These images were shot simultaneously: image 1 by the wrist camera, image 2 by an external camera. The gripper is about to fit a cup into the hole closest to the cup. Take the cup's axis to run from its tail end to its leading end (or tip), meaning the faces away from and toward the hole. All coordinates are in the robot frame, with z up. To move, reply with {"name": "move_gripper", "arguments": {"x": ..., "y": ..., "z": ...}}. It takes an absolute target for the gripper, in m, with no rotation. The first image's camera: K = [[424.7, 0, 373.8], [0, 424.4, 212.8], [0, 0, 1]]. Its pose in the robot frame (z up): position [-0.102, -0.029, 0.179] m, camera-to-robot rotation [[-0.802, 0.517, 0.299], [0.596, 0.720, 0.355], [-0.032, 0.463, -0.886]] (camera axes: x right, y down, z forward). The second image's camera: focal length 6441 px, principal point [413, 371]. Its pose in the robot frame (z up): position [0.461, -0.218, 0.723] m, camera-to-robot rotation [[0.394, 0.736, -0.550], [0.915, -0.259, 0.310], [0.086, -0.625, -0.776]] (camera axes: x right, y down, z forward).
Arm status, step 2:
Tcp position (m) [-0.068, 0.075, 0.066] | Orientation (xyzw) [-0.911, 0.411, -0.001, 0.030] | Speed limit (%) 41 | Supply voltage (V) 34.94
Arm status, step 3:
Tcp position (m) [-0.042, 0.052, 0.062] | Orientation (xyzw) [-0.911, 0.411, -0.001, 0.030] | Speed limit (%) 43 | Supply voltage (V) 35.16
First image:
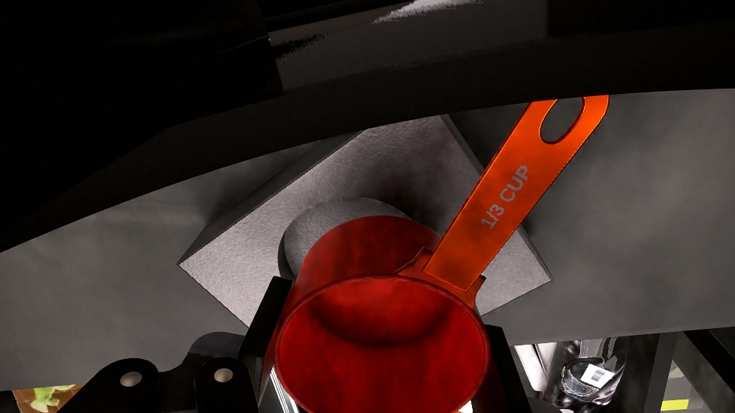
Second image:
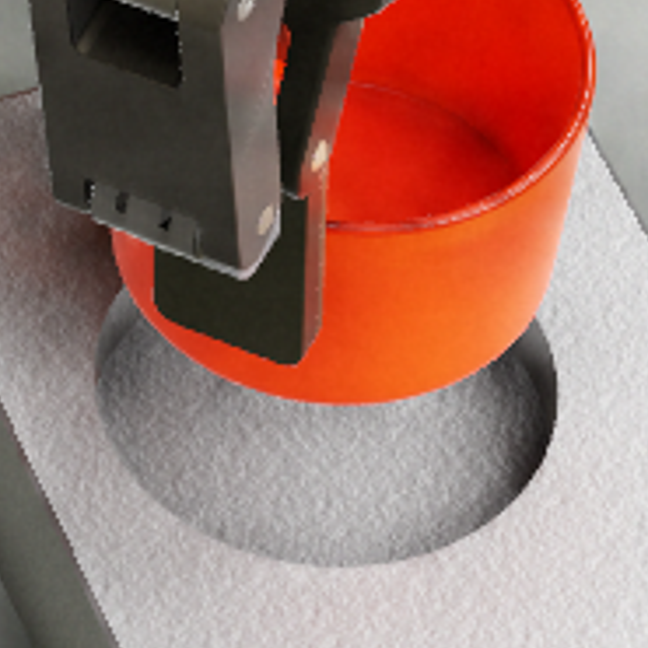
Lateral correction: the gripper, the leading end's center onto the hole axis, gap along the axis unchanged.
{"name": "move_gripper", "arguments": {"x": -0.031, "y": 0.048, "z": 0.062}}
